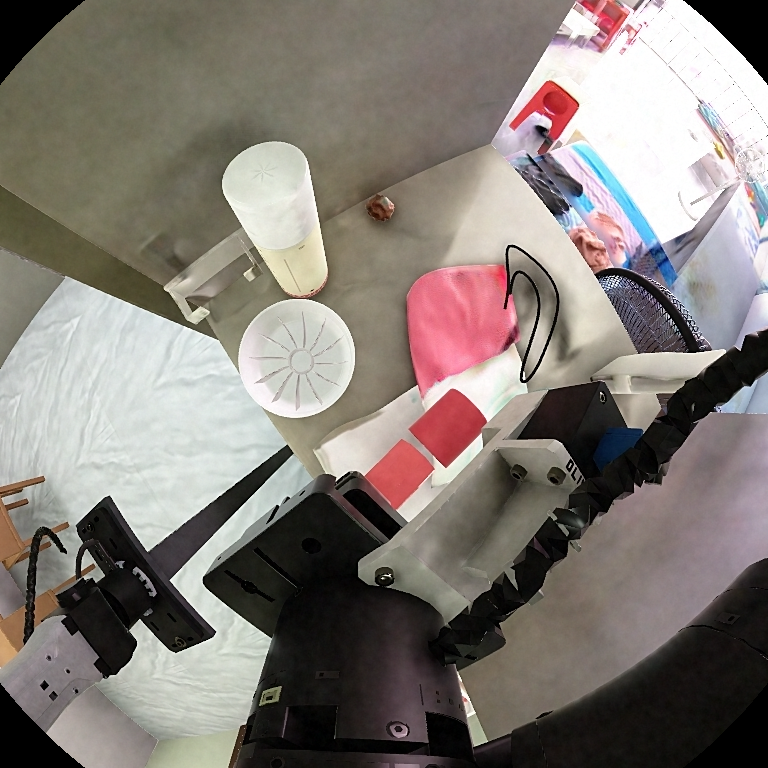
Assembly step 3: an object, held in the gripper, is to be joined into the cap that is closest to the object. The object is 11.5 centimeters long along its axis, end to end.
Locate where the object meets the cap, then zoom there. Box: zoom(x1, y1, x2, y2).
zoom(350, 410, 450, 510)
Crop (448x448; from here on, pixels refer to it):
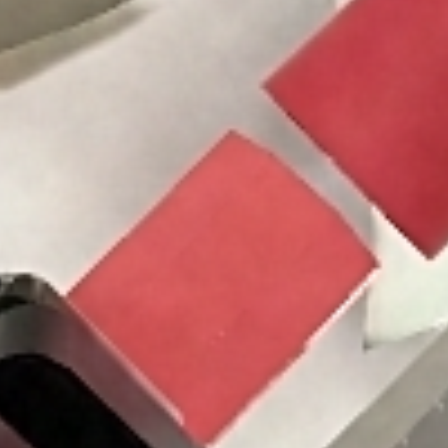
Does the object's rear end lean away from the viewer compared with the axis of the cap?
No
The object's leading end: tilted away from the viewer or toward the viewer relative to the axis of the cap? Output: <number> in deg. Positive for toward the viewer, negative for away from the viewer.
-11
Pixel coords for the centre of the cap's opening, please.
(344, 173)
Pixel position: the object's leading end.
(304, 204)
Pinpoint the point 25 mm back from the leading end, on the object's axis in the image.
(171, 340)
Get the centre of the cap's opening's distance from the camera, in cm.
20.6 cm
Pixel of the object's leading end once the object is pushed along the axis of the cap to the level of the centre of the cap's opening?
(341, 169)
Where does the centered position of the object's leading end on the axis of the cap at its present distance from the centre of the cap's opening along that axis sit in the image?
(308, 207)
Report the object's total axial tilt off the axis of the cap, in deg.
11 degrees
